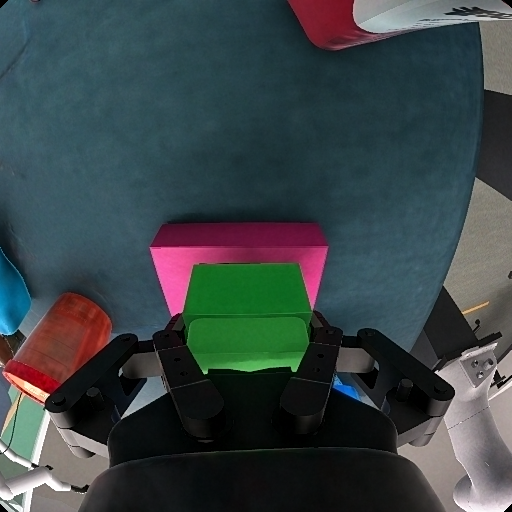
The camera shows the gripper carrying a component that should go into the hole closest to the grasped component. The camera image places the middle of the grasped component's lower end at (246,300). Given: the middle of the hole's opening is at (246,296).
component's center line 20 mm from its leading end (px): (247,324)
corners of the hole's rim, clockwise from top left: (198,263), (294,262), (285,321), (209,321)
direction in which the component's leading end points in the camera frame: [-0.04, -0.61, 0.79]
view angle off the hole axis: 47°
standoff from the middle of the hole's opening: 24.0 mm
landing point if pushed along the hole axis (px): (246,275)

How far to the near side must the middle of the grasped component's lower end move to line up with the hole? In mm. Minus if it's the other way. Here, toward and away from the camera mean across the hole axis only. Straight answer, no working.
-21.8

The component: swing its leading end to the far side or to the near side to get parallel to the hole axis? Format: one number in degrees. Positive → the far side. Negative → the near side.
0

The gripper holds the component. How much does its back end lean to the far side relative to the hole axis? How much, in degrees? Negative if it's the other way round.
0

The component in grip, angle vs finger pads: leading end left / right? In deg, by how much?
0°

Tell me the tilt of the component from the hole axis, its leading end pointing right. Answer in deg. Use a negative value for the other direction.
-1

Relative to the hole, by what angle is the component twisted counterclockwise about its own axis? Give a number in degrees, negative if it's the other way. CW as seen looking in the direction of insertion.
0
